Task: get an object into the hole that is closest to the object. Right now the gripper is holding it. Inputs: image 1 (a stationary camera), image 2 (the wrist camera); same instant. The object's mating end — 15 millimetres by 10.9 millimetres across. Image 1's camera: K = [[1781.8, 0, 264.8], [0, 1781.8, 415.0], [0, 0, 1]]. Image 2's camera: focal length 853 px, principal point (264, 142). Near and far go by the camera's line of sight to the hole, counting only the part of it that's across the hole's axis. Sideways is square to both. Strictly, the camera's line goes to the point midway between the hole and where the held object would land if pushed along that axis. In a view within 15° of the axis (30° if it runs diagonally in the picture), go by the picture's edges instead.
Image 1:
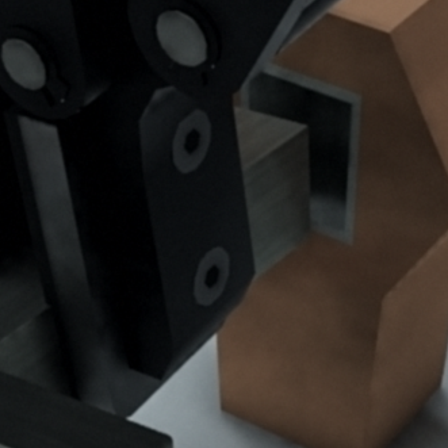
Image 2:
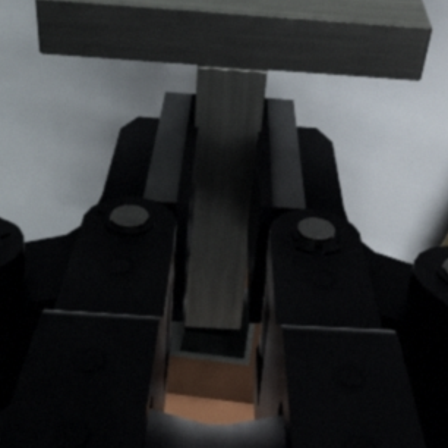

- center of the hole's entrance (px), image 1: (297, 150)
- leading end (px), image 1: (273, 170)
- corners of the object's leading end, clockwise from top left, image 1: (235, 104), (309, 124), (312, 235), (240, 213)
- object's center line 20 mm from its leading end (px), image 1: (177, 239)
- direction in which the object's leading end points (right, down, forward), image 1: [0.56, -0.49, 0.67]
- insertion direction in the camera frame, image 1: [0.55, -0.55, 0.63]
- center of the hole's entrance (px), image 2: (213, 320)
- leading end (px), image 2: (214, 300)
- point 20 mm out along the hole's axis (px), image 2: (218, 244)
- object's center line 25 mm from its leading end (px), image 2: (221, 206)
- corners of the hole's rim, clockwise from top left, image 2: (186, 285), (253, 293), (244, 358), (169, 349)
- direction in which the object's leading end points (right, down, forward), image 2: [-0.09, 0.80, 0.59]
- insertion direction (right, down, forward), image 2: [-0.08, 0.85, 0.53]
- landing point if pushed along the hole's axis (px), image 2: (213, 321)
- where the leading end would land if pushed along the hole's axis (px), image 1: (298, 149)
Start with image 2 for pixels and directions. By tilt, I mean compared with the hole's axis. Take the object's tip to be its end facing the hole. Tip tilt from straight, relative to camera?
4° away from the camera.
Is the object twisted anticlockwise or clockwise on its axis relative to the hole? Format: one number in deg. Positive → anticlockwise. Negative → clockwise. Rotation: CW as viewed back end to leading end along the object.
6
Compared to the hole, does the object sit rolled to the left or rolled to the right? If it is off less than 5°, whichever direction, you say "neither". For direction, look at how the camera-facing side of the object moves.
right
